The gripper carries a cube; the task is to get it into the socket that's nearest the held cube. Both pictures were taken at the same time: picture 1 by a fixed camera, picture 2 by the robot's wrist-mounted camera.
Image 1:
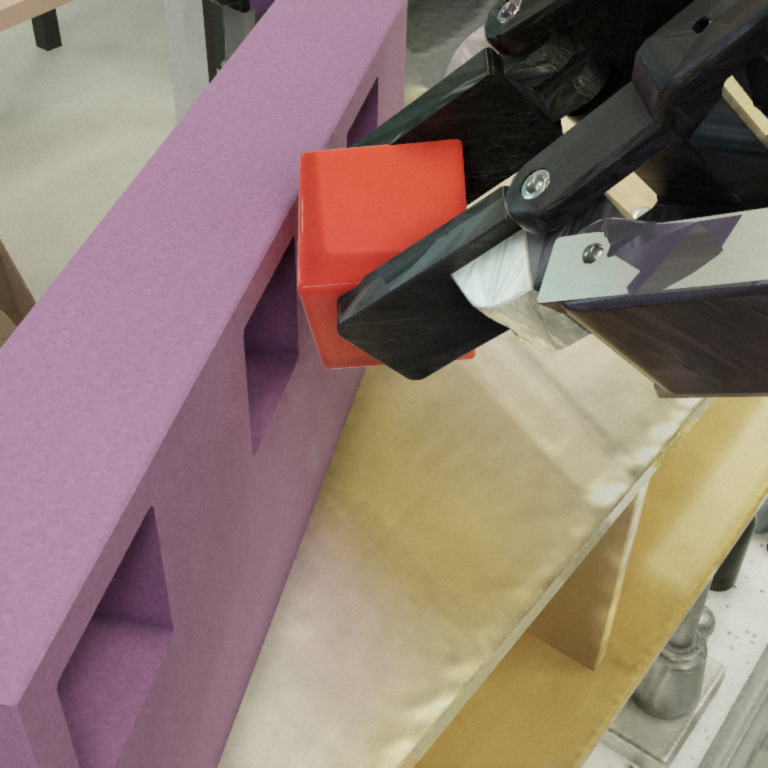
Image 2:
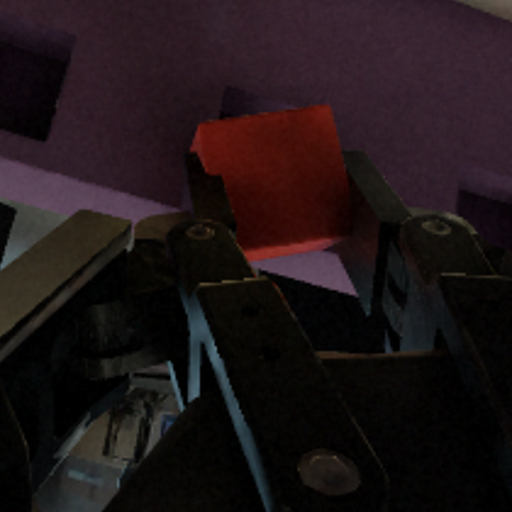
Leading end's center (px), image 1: (310, 263)
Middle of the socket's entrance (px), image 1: (273, 345)
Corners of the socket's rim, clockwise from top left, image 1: (294, 233), (298, 357), (252, 460), (243, 330)
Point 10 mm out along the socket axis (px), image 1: (324, 353)
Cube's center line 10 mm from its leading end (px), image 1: (364, 259)
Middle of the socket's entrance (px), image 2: (270, 152)
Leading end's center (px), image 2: (255, 201)
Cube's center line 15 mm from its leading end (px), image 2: (266, 189)
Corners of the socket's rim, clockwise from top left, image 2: (225, 84), (330, 118), (317, 223), (204, 189)
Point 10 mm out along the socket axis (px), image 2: (286, 140)
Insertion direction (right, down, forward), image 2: [-0.28, 0.33, 0.90]
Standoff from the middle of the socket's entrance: 6.6 mm
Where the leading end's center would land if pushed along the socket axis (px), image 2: (245, 208)
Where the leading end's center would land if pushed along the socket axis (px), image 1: (276, 258)
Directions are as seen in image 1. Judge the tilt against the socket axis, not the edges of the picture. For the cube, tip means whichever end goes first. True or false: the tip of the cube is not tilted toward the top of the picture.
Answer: True
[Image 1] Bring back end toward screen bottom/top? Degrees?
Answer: Toward screen bottom, 13°
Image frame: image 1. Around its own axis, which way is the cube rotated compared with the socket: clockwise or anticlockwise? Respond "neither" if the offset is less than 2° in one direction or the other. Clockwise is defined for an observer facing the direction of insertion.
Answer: Anticlockwise
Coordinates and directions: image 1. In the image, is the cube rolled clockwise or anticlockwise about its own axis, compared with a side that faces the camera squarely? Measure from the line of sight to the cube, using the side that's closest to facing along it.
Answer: Clockwise
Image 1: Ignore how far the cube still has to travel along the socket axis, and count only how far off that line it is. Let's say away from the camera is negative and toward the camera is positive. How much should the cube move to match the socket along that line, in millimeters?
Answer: -7.1 mm
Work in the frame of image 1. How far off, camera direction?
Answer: 7.1 mm too close to the camera.
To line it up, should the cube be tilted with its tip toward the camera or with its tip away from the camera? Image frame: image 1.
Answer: Tilt it 4° with its tip away from the camera.
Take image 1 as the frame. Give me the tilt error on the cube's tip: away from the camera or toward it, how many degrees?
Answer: Toward the camera, 4°
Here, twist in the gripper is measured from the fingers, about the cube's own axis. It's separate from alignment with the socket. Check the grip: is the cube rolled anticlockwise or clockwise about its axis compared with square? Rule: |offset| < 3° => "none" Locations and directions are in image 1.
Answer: Anticlockwise
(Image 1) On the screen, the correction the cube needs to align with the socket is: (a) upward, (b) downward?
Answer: (b) downward
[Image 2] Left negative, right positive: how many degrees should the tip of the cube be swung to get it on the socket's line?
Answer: -13°
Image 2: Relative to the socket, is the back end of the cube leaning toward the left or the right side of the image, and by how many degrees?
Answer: Toward the left side, 13 degrees
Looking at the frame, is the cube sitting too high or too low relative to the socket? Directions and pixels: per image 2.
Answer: Too low
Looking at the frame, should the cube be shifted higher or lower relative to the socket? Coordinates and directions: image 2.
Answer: Higher
